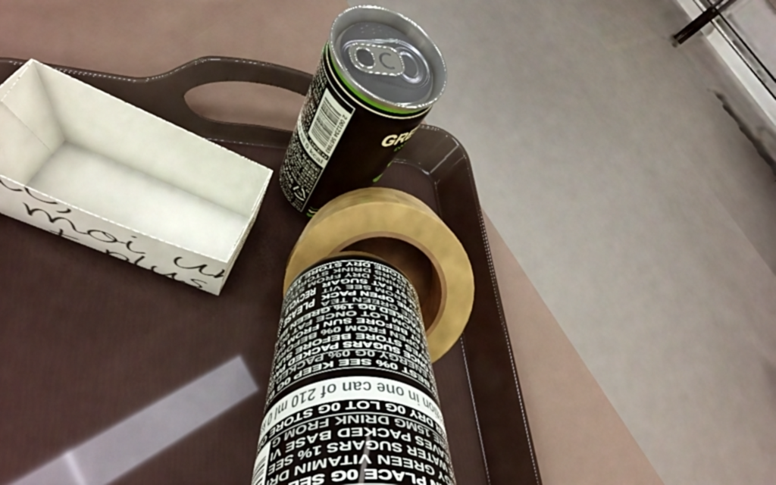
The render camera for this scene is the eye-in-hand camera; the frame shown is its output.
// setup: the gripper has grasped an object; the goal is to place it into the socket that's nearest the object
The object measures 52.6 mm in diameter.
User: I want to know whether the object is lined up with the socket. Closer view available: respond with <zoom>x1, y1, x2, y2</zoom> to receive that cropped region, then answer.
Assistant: <zoom>210, 65, 630, 485</zoom>
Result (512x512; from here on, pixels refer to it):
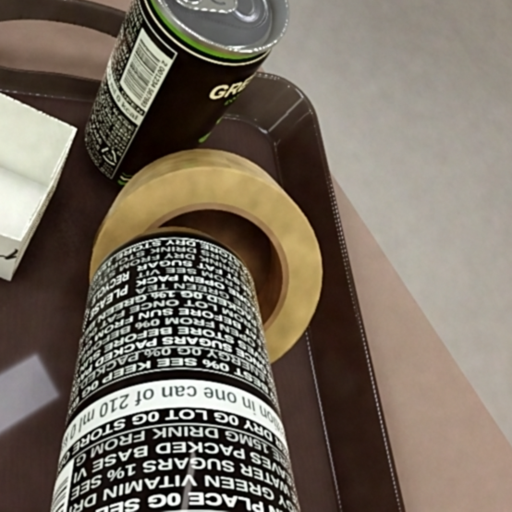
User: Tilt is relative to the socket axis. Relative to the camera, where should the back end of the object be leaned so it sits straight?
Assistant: Toward the camera
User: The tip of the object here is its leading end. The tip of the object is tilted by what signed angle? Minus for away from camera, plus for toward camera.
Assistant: +19°
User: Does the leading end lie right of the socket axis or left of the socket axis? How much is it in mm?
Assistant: Left, 12.1 mm
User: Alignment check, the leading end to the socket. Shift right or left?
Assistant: Right
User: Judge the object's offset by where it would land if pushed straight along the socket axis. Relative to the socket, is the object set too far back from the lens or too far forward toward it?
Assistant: Too far forward toward the lens, 7.1 mm.
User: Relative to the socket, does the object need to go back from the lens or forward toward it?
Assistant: Back from the lens, 7.1 mm.
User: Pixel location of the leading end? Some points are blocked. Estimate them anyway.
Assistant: [172, 277]
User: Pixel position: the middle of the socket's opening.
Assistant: [207, 282]
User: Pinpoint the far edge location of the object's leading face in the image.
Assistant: [177, 323]
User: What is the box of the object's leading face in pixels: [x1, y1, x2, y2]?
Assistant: [107, 224, 236, 323]
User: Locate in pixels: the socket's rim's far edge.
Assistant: [212, 349]
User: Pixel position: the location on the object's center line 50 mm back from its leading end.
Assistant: [174, 406]
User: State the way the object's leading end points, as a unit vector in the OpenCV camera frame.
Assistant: [-0.08, -0.57, 0.82]
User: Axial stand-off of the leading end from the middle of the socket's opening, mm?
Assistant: 10.2 mm
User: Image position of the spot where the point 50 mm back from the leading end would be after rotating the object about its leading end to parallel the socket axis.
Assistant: [171, 354]
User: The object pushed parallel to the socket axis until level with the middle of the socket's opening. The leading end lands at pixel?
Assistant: [172, 266]
